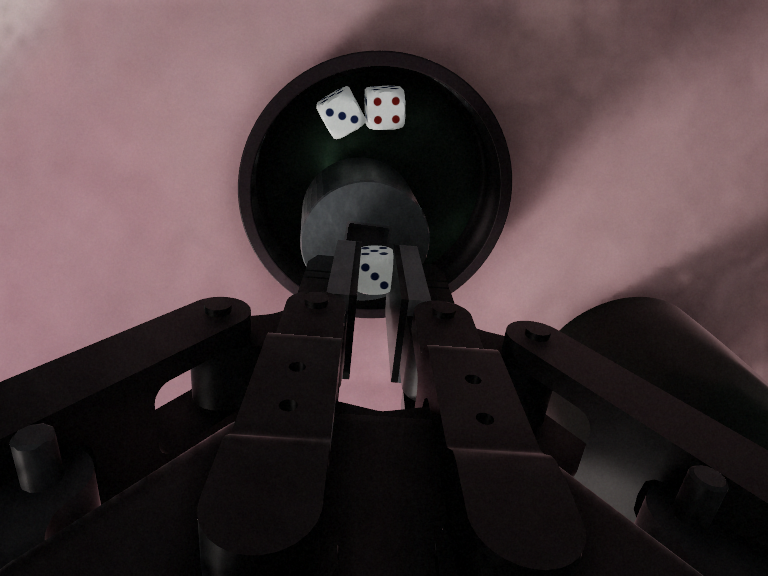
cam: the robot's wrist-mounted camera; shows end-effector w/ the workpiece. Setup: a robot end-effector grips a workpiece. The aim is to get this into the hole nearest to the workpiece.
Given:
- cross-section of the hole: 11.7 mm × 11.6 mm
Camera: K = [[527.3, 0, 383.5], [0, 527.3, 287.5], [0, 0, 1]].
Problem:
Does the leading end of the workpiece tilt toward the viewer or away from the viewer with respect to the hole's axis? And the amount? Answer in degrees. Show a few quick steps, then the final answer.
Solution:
If it were straight, the workpiece would be seen about 26° from end-on
It's seen about 19° from end-on
Its tail end leans 26 - 19 = 7° toward the viewer, so its leading end points away from the viewer
Answer: 7 degrees away
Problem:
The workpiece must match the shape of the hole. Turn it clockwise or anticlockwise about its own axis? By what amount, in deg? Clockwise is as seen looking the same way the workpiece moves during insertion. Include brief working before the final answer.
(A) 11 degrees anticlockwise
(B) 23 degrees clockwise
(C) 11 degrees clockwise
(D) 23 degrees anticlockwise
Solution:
Across its leading end, its midline runs from (355, 263) to (393, 263)
Matched to the hole, that would run from (355, 260) to (392, 266)
So it's rolled about 11° anticlockwise
Answer: C
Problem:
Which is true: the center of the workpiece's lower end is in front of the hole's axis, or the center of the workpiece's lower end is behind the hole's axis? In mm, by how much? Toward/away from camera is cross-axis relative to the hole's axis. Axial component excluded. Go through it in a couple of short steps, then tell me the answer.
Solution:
Leading end at (374, 263), hole at (366, 244)
Gap along the axis ≈ 2.4 mm
Pushed straight in, it lands at (373, 259)
Its miss has a component of 16.7 px away from the viewer
Scale that way ≈ 3.15 px/mm
Offset = 16.7 / 3.15 = 5.3 mm
Answer: 5.3 mm behind
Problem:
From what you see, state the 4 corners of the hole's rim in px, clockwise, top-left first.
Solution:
(349, 222), (389, 228), (382, 265), (342, 260)
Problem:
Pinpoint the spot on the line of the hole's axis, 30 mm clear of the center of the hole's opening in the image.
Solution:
(377, 293)
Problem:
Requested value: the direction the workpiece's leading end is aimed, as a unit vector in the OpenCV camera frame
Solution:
[-0.03, -0.37, 0.93]
